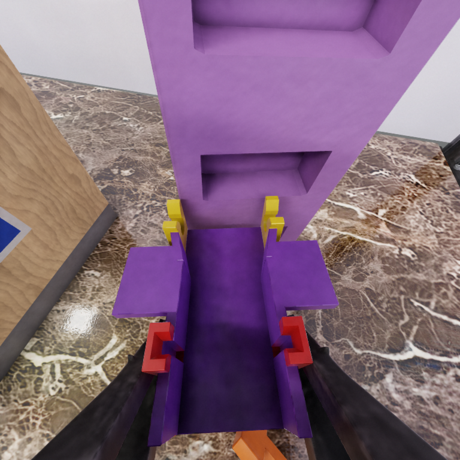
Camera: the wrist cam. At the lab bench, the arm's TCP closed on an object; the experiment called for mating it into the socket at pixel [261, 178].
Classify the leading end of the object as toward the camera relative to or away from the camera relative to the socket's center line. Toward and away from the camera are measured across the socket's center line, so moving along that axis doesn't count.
away
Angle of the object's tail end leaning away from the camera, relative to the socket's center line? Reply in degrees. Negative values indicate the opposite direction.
-9
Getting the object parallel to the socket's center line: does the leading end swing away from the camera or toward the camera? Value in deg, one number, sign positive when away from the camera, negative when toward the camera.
-9
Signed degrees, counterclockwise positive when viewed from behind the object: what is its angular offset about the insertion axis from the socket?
+4
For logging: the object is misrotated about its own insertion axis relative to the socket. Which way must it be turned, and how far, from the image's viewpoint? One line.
clockwise 4 degrees
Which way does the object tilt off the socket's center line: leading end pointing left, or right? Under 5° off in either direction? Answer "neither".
neither
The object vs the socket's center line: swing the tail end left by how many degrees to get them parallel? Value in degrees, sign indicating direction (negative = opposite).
-3
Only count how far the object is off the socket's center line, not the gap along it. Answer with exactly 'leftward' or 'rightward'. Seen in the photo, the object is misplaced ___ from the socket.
leftward
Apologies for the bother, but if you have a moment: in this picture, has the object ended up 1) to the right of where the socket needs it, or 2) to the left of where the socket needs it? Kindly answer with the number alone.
2
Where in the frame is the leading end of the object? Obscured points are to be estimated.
(223, 215)
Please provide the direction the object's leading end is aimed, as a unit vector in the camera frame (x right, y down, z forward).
[-0.04, -0.79, 0.61]
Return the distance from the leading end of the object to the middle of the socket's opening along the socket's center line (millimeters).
8
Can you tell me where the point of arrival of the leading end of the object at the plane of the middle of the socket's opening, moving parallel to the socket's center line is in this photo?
(222, 204)
